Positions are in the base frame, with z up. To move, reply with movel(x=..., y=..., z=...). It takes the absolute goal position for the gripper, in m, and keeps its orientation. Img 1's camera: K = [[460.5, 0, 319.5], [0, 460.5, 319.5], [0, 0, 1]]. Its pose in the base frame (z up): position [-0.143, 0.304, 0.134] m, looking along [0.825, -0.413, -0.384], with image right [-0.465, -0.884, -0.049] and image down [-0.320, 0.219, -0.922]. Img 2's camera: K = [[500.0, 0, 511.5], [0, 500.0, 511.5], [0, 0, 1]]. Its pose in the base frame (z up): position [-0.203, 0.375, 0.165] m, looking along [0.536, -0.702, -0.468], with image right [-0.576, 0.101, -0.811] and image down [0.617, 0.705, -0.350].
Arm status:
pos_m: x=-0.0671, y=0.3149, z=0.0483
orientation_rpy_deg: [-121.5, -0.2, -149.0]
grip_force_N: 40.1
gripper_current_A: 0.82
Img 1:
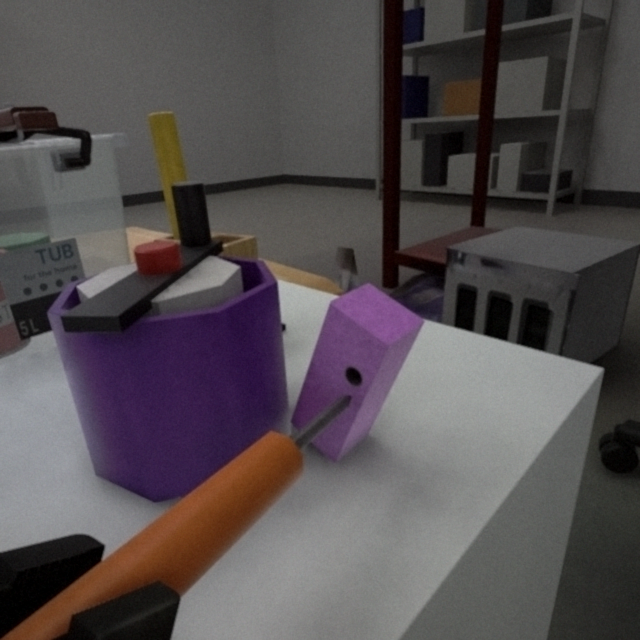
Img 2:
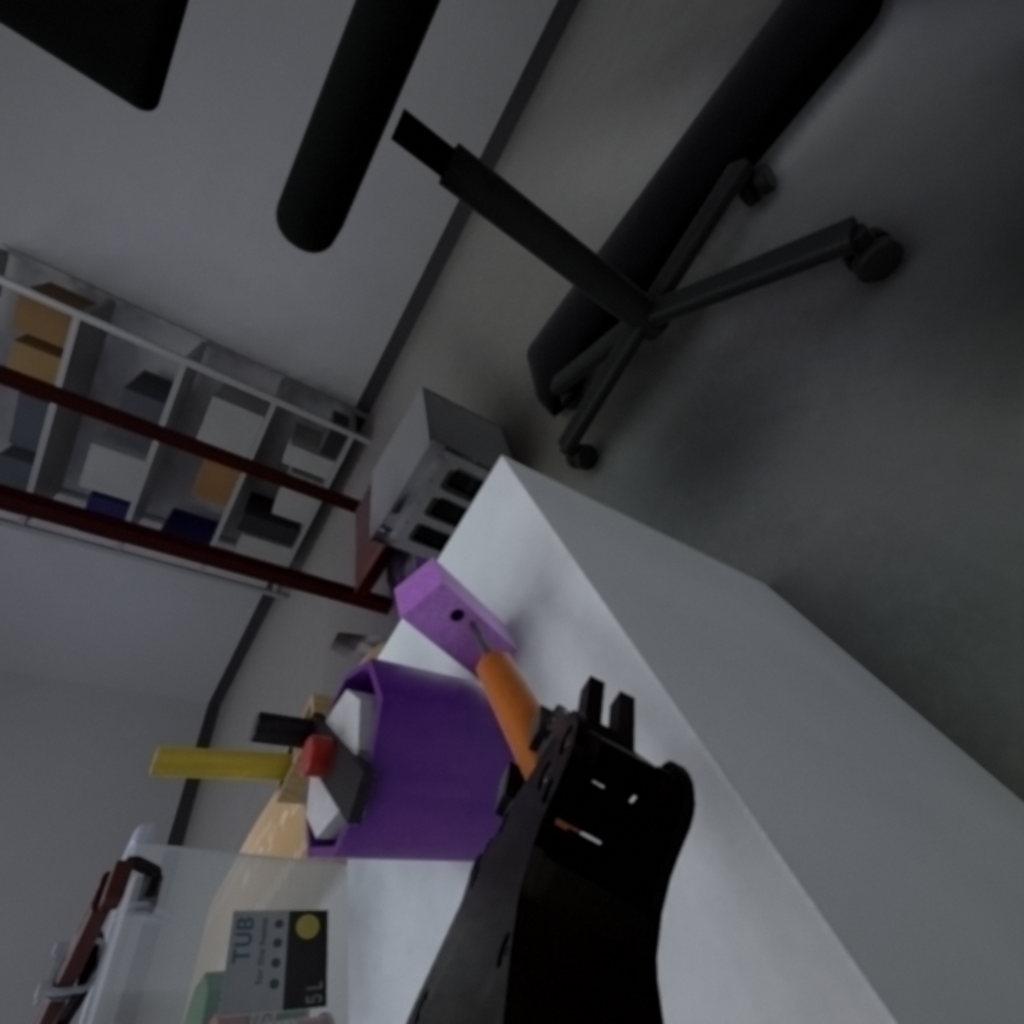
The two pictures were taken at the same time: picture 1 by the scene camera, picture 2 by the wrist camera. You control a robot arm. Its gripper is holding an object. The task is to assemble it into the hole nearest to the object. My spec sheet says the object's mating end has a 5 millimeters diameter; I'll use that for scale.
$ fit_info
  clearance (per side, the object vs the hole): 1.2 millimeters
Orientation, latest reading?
[-121.5, -0.2, -149.0]
